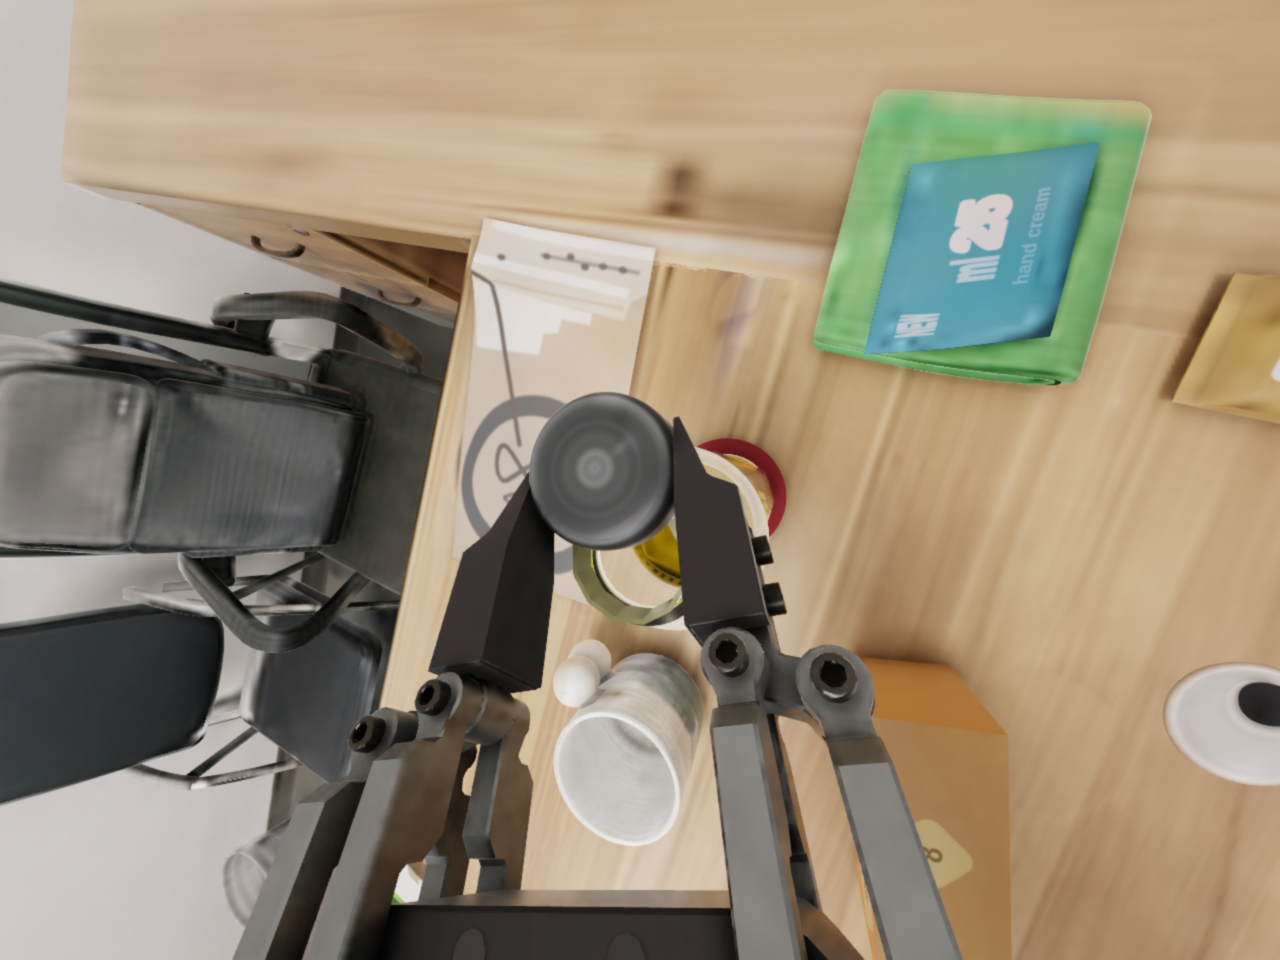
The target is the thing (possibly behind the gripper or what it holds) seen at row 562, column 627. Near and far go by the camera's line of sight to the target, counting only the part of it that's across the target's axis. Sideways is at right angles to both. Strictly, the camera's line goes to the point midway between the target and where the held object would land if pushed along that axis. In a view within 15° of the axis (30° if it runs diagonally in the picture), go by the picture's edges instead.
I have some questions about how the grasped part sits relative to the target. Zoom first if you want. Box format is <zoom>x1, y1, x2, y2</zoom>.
<zoom>390, 300, 840, 750</zoom>
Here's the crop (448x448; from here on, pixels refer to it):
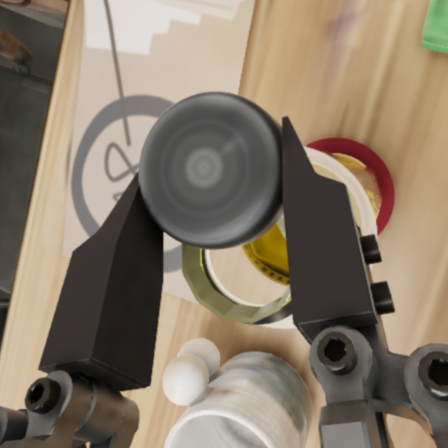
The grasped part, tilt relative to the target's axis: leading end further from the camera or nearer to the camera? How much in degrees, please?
Further, 3.9°
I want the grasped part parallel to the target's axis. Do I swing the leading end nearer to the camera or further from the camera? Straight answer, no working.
Nearer
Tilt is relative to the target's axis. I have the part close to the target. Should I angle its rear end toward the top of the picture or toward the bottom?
Bottom
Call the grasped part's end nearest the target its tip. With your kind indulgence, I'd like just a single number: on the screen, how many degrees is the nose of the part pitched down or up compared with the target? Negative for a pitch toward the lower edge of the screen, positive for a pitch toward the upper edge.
-6.0°
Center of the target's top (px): [236, 261]
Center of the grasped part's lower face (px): [223, 172]
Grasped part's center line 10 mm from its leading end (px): [209, 169]
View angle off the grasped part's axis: 21.2°
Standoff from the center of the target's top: 3 mm
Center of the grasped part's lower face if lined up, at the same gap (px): [233, 264]
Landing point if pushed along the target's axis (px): [226, 172]
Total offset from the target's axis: 25 mm
